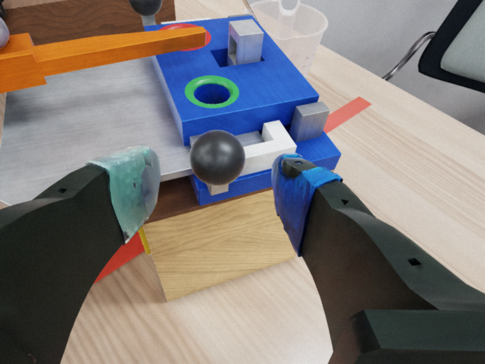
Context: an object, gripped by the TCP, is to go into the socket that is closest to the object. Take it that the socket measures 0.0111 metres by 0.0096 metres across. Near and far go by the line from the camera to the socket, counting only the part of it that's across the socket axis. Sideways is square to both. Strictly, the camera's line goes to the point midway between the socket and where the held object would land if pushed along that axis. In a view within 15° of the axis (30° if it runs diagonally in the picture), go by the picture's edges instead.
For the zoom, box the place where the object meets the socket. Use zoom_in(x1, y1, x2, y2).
zoom_in(140, 0, 250, 110)
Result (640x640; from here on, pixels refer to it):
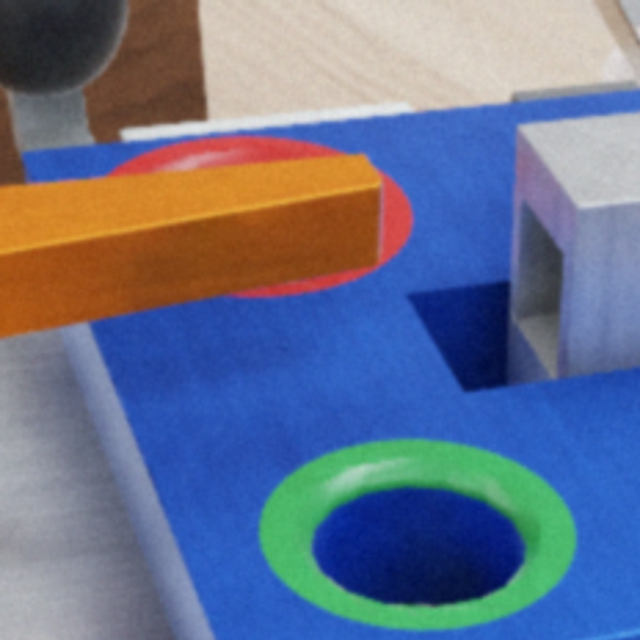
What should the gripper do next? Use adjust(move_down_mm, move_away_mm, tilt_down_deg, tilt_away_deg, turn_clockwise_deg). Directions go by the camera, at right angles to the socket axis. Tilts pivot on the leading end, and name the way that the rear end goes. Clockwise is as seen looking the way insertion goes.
adjust(8.5, 5.0, -3, 6, -6)
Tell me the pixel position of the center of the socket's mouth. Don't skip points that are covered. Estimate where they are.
[541, 290]
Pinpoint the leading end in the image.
[375, 209]
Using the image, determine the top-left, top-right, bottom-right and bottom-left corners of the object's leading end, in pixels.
[364, 150], [387, 183], [385, 266], [363, 233]
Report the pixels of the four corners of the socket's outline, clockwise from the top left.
[526, 206], [562, 258], [556, 372], [521, 318]
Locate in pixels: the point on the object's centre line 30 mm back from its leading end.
[43, 269]
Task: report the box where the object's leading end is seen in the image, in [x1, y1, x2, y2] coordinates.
[363, 150, 387, 266]
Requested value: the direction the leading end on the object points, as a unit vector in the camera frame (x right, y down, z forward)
[0.88, -0.32, 0.34]
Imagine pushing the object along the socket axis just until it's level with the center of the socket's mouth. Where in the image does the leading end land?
[547, 189]
